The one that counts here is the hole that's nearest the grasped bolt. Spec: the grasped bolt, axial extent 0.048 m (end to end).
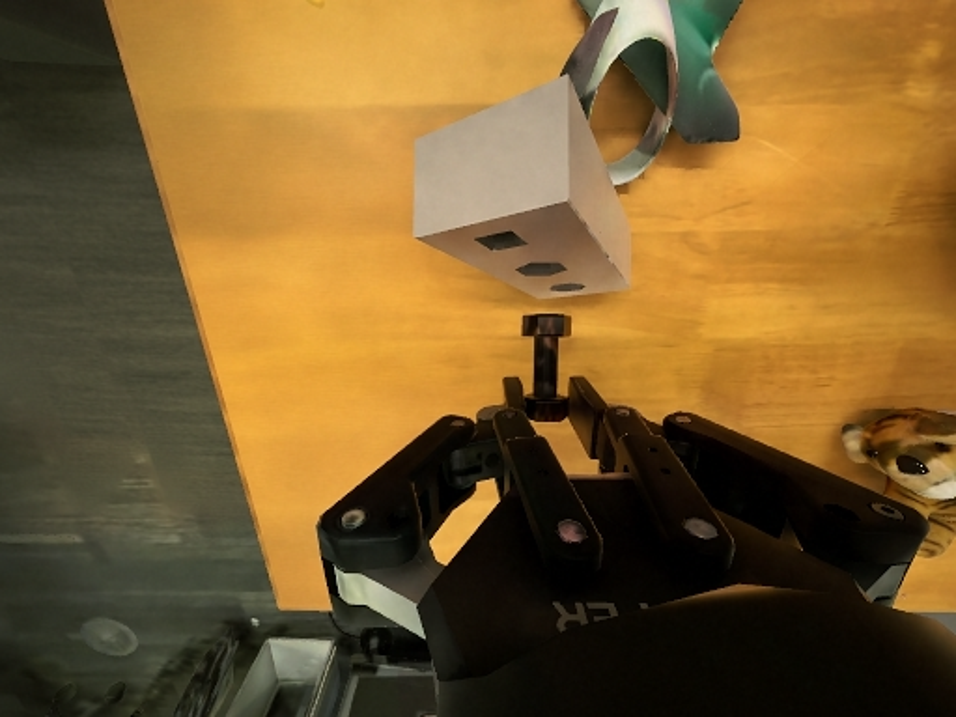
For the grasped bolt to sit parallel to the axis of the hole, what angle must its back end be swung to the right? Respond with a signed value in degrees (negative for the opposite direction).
1
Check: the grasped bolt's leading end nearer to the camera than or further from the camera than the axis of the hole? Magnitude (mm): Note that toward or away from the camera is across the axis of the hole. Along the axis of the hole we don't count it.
Unclear from this view: somewhere between 3.0 mm further and 16.0 mm further. A closer look or another angle would help.
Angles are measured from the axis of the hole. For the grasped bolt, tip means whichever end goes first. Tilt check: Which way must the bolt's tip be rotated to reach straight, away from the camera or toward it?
The tip must be rotated 6° away from the camera.
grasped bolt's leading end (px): [546, 314]
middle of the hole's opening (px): [541, 269]
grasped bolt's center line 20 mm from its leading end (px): [545, 357]
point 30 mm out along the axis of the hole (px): [541, 337]
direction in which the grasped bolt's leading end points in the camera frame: [0.01, -1.00, -0.08]
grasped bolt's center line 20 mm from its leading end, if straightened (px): [546, 357]
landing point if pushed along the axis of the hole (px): [546, 273]
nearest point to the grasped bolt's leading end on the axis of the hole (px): [541, 311]
